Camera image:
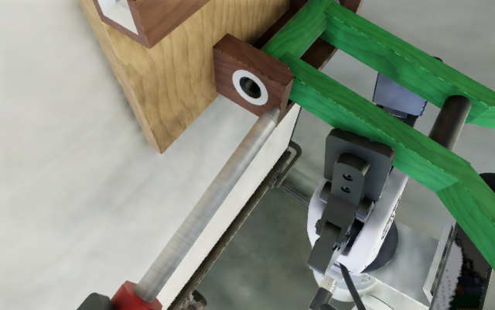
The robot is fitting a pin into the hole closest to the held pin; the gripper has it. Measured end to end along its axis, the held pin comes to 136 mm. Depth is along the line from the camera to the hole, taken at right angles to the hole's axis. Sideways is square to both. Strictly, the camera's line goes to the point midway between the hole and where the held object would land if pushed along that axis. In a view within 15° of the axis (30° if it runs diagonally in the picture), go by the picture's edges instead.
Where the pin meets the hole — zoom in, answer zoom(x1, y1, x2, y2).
zoom(220, 50, 350, 180)
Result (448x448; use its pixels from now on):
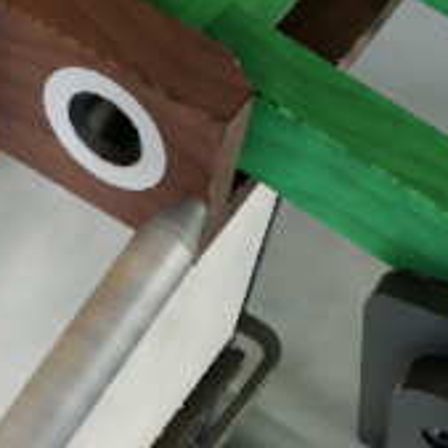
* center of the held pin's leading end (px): [196, 203]
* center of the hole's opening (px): [104, 130]
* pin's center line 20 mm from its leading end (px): [114, 318]
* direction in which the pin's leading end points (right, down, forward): [0.56, -0.79, 0.24]
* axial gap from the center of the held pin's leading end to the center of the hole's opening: 3 mm
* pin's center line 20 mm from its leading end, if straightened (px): [112, 305]
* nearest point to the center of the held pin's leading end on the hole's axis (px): [92, 142]
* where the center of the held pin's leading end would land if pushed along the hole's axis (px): [208, 189]
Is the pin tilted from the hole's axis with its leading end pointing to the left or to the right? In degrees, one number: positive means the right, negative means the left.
-4
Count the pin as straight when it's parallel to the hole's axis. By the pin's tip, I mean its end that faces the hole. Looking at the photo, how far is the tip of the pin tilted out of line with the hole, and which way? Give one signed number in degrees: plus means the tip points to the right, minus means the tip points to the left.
-4°
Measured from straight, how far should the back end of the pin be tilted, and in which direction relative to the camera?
9°, toward the camera
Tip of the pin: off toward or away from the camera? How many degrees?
Toward, 9°
